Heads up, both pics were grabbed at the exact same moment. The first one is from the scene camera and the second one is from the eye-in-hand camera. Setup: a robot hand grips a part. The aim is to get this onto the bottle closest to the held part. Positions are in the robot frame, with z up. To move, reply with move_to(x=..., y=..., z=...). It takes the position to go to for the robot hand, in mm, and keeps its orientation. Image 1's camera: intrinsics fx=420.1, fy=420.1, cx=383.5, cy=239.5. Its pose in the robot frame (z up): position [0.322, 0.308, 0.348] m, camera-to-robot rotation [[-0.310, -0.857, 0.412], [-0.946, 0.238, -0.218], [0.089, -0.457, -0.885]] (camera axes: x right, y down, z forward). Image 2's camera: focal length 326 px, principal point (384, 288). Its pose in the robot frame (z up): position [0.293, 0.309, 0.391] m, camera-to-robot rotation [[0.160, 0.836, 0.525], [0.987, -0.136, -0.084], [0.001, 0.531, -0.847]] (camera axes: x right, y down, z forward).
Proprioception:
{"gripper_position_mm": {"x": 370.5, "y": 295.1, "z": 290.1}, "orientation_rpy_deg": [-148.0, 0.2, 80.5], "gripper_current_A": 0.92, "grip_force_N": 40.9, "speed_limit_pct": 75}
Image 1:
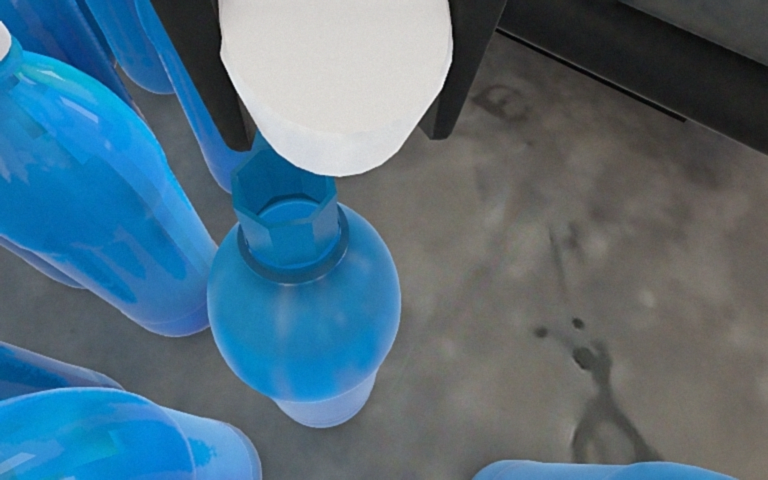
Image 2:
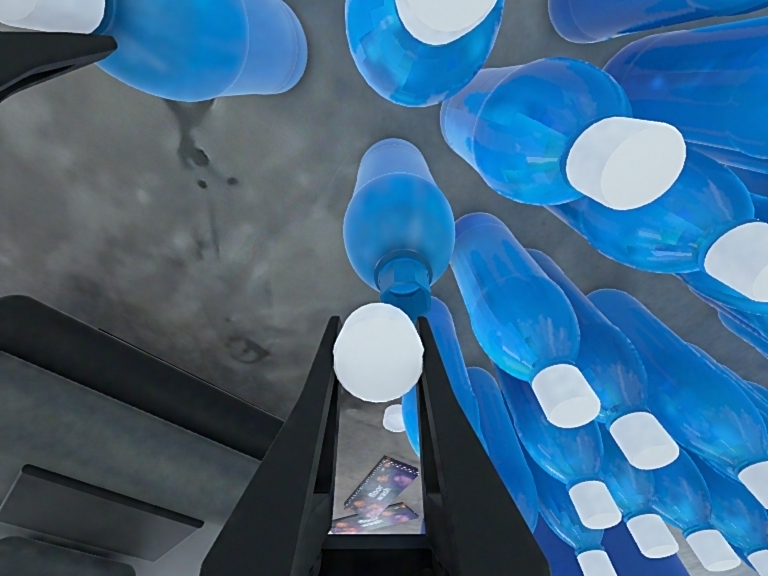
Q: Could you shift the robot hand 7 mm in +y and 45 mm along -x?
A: move_to(x=325.5, y=302.1, z=290.1)
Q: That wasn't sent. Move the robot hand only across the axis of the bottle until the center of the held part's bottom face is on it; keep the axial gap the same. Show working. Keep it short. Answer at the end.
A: Now at {"x": 370.5, "y": 295.1, "z": 290.1}
Move by {"x": 2.4, "y": 12.4, "z": 0.0}
x: 370.5 + 2.4 = 372.9
y: 295.1 + 12.4 = 307.5
z: 290.1 + 0.0 = 290.1
=> move_to(x=372.9, y=307.5, z=290.1)
